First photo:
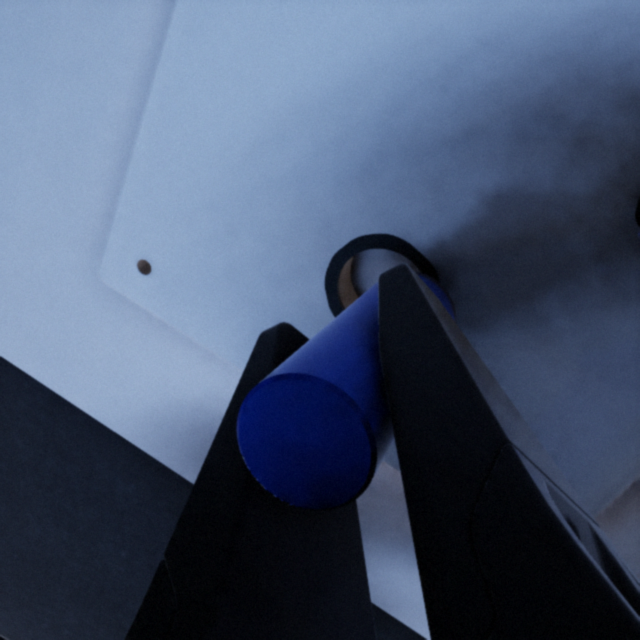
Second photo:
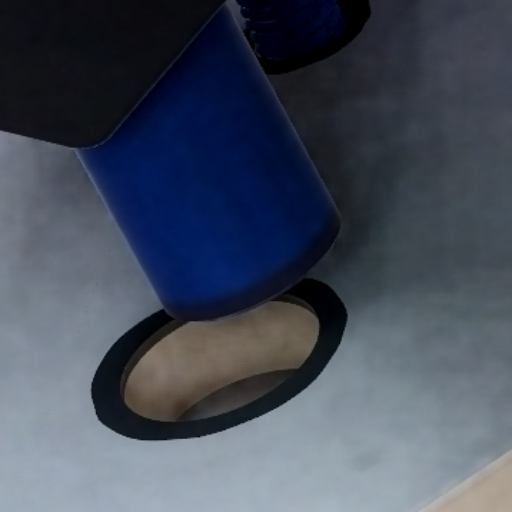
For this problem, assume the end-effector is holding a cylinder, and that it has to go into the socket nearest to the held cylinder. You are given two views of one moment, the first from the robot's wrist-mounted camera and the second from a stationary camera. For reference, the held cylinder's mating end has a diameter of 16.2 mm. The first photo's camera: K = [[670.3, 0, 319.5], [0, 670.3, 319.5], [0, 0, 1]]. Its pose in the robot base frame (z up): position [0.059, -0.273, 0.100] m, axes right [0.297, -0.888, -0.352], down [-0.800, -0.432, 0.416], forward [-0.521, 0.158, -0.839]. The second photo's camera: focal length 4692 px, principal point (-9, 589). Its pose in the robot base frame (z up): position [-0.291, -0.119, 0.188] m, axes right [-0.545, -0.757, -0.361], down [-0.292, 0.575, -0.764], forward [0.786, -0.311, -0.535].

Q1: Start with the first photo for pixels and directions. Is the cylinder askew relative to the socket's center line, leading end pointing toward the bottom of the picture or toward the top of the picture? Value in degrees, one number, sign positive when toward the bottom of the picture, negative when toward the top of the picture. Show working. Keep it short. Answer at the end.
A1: Leading end at (409, 315)
30 mm back along its center line: (357, 377)
If it were straight, that would be at (356, 406)
The difference has a component of 27.4 px toward the top of the picture
At about 6.32 px/mm, that's 27.4 / 6.32 = 4.3 mm
Its rear end leans asin(4.3 / 30) = 8° that way, so its leading end points toward the bottom of the picture
Final answer: 8
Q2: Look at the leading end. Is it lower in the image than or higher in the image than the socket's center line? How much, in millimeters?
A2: 1.3 mm lower
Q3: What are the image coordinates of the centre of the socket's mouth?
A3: (381, 293)
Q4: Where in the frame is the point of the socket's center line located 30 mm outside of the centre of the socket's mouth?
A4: (324, 373)
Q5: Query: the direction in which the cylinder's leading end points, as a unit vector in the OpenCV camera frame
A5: [0.35, -0.28, 0.89]
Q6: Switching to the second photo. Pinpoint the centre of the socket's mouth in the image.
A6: (219, 355)
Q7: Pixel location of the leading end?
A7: (254, 265)
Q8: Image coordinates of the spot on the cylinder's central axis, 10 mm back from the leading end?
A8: (198, 165)
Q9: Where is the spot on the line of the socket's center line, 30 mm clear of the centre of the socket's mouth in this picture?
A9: (89, 49)
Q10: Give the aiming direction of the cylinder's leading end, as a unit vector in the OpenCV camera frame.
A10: [0.47, 0.77, 0.44]
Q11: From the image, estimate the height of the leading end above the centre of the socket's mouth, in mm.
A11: 4.5
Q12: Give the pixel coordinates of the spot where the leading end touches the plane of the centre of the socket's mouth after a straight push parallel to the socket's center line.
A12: (272, 309)
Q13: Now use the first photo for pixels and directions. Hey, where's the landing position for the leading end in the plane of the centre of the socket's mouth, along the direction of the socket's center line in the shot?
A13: (415, 305)
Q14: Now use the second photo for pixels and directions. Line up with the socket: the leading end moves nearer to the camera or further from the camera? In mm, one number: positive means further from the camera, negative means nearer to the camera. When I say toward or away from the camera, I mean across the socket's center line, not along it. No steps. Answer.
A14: -3.6
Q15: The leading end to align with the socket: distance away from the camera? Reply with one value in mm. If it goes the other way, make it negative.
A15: -3.6
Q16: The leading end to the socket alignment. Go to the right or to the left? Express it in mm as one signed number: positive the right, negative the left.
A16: -5.4
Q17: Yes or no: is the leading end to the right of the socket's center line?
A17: Yes
